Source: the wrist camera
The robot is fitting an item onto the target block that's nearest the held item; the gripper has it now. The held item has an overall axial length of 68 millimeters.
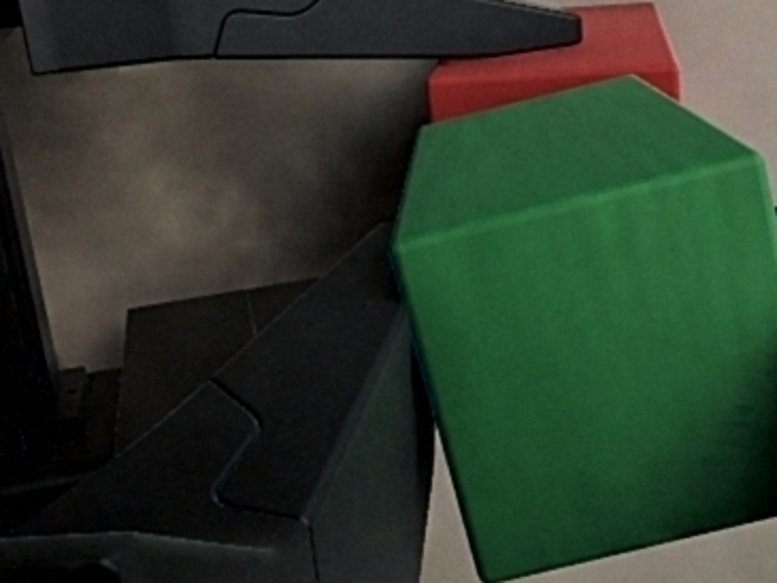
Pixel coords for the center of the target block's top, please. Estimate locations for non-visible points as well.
[557, 196]

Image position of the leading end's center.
[551, 209]

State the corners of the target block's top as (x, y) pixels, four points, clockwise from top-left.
[421, 78], [680, 63], [686, 308], [444, 317]

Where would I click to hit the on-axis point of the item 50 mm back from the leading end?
[592, 315]

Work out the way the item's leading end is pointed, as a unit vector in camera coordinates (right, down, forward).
[-0.03, -0.25, 0.97]

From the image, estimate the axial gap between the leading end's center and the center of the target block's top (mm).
3.8 mm

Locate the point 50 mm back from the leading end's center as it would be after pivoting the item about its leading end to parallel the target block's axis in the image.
[529, 373]

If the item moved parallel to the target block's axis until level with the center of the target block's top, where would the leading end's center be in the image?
[552, 200]

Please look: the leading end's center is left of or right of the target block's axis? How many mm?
left, 0.5 mm

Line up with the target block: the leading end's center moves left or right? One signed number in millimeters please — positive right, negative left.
+0.5

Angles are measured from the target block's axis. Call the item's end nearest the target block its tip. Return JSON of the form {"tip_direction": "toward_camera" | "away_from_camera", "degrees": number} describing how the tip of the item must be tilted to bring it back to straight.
{"tip_direction": "toward_camera", "degrees": 7}

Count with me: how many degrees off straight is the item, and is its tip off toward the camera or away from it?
7 degrees, away from the camera.

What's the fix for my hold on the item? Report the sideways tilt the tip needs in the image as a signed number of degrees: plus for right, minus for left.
6°

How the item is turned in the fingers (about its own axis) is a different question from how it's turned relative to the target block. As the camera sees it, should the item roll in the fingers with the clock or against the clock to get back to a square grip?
with the clock

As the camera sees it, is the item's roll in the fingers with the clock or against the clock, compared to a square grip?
against the clock

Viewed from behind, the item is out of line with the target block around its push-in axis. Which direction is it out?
Counterclockwise

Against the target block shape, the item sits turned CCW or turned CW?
CCW
